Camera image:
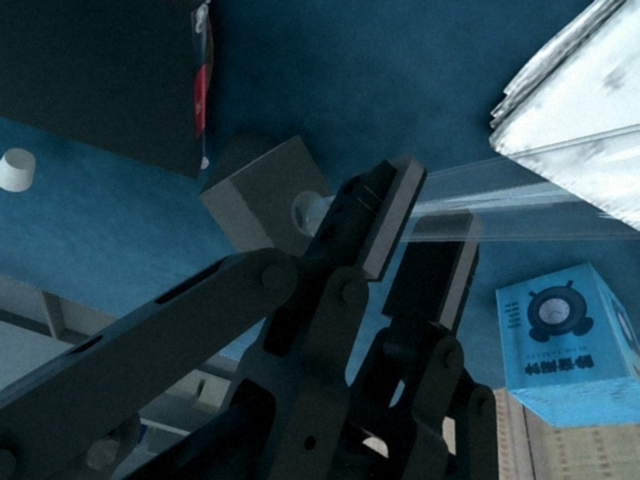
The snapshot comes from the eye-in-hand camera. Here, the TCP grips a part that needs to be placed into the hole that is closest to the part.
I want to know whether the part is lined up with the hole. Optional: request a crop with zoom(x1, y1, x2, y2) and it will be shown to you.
zoom(260, 170, 380, 290)
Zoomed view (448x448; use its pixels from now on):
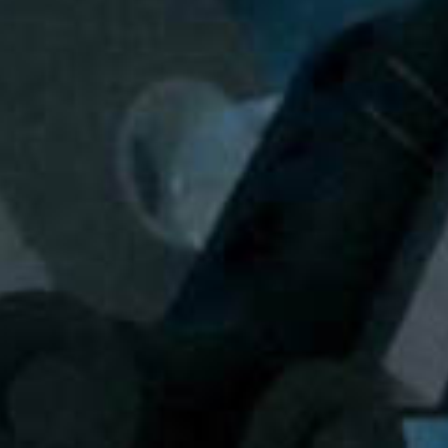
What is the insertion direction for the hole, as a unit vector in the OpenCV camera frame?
[-0.60, 0.09, 0.80]
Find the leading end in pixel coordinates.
(242,188)
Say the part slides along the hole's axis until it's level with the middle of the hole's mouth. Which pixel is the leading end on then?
(158,206)
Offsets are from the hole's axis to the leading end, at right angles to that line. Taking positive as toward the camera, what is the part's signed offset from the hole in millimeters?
+7.0 mm
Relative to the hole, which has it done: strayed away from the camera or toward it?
toward
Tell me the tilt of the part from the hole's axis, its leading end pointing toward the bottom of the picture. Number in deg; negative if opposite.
-2
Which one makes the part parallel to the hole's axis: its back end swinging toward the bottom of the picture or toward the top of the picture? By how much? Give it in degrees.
up, 2°
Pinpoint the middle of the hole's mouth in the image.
(192,163)
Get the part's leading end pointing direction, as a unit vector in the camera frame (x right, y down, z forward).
[-0.46, 0.01, 0.89]
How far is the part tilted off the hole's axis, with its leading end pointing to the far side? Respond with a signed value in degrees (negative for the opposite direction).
+10
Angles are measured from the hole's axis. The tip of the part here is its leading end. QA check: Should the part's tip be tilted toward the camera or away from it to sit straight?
The tip should be tilted 10° toward the camera.
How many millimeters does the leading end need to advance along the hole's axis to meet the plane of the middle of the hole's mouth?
18.3 mm
